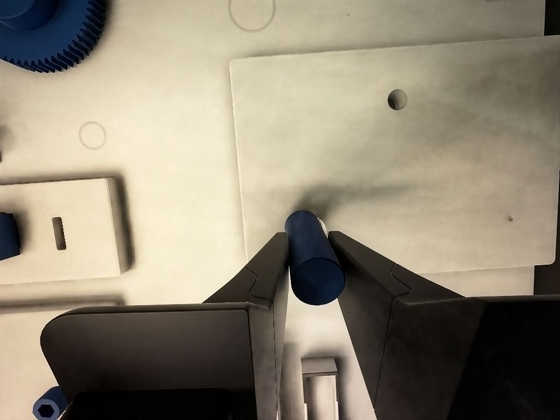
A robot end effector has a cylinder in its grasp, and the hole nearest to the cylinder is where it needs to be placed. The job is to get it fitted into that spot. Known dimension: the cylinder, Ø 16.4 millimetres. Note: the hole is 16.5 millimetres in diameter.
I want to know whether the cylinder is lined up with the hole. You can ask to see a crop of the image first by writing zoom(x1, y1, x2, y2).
zoom(230, 160, 380, 310)
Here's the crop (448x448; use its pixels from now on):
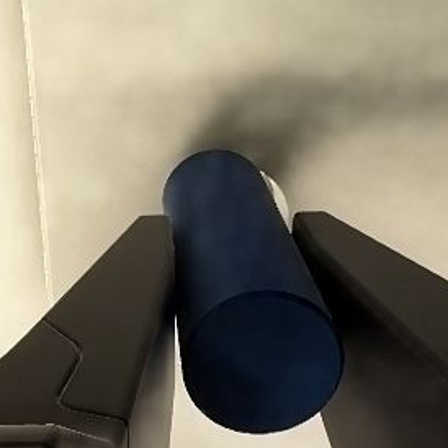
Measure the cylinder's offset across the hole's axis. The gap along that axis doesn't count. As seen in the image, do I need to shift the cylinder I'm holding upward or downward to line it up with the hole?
downward
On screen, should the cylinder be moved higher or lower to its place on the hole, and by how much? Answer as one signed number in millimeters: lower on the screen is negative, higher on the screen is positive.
-3.6 mm
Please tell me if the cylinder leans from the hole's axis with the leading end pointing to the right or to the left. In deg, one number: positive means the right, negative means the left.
-1
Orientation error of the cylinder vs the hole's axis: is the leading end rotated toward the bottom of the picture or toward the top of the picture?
Up
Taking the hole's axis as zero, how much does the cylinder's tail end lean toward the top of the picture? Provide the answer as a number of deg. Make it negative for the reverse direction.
-10
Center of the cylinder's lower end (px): [214, 198]
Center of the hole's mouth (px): [235, 217]
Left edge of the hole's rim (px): [182, 217]
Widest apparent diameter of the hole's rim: 106 px
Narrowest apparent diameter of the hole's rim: 102 px
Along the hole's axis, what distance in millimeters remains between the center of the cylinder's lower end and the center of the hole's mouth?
Unclear from nearly end-on: probably 0 to 11 mm. A look from the side would settle it.
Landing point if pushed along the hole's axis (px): [213, 195]
